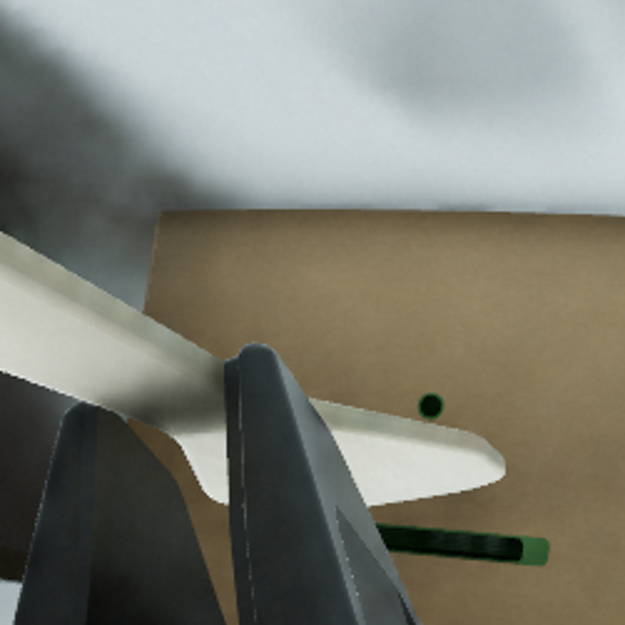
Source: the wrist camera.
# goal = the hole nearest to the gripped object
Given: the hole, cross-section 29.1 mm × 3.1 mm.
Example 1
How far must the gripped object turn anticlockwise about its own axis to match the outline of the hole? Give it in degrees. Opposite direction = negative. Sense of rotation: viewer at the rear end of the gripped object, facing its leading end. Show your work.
Across its leading end, its midline runs from (394,483) to (396,502)
Matched to the hole, that would run from (396,483) to (394,502)
So it's rolled about 13° anticlockwise
So: -13
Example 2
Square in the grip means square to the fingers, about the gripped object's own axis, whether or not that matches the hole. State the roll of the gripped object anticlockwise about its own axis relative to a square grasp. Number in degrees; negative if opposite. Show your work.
Across its leading end, its midline runs from (394,483) to (396,502)
Square in the fingers, that would run from (392,483) to (397,502)
So it's rolled about 7° clockwise
So: -7
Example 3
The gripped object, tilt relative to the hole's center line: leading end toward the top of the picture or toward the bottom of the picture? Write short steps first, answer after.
Leading end at (395,493)
50 mm back along its center line: (241,420)
If it were straight, that would be at (237,403)
The difference has a component of 17.7 px toward the bottom of the picture
At about 12.85 px/mm, that's 17.7 / 12.85 = 1.4 mm
Its rear end leans asin(1.4 / 50) = 2° that way, so its leading end points toward the top of the picture
So: up
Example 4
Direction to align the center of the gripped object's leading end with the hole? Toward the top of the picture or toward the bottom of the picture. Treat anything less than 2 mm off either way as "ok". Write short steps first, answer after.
Leading end at (395,493), hole at (416,540)
Gap along the axis ≈ 25.7 mm
Pushed straight in, it lands at (440,519)
Its miss has a component of 20.2 px toward the top of the picture
Scale that way ≈ 7.4 px/mm
Offset = 20.2 / 7.4 = 2.7 mm
So: down
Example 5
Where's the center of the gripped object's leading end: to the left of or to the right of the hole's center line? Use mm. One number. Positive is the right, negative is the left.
3.4
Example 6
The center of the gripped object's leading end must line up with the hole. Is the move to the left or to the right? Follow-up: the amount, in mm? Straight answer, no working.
left, 3.4 mm
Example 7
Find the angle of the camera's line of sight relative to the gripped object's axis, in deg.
15°
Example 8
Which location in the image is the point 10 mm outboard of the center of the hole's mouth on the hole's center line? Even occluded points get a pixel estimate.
(399,532)
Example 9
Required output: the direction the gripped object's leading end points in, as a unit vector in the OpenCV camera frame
[0.34, 0.11, 0.93]
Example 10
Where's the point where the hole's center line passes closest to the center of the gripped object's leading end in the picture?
(366,518)
